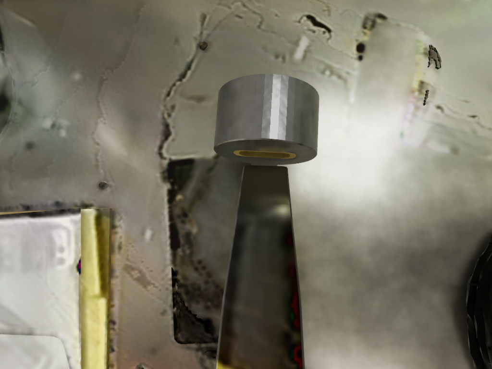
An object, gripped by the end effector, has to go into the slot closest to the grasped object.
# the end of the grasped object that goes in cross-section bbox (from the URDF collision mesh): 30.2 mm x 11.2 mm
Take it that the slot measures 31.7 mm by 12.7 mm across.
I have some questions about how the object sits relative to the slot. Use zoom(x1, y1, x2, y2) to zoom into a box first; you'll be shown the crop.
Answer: zoom(120, 120, 350, 350)
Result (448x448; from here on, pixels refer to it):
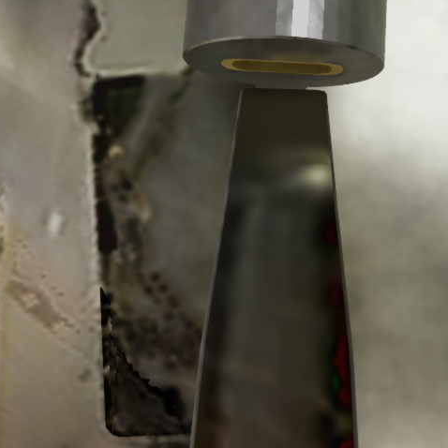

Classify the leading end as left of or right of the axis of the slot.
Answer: right

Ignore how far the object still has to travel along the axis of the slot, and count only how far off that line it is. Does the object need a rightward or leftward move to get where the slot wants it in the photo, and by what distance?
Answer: Leftward, 1 mm

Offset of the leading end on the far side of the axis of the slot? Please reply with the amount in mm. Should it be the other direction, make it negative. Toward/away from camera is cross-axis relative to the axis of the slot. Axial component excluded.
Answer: 4

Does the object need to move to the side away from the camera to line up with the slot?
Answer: No

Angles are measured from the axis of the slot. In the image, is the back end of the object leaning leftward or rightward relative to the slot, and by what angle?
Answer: Rightward, 2°

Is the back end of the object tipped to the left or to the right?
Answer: right

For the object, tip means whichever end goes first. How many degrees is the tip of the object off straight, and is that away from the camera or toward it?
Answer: 9°, away from the camera

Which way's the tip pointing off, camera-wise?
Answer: Away from the camera.
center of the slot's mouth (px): (281, 67)
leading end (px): (283, 94)
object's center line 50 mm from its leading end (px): (279, 253)
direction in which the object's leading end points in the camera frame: [0.05, -0.96, 0.27]
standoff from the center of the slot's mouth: 8 mm
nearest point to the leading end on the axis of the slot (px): (280, 91)
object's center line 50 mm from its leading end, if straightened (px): (273, 251)
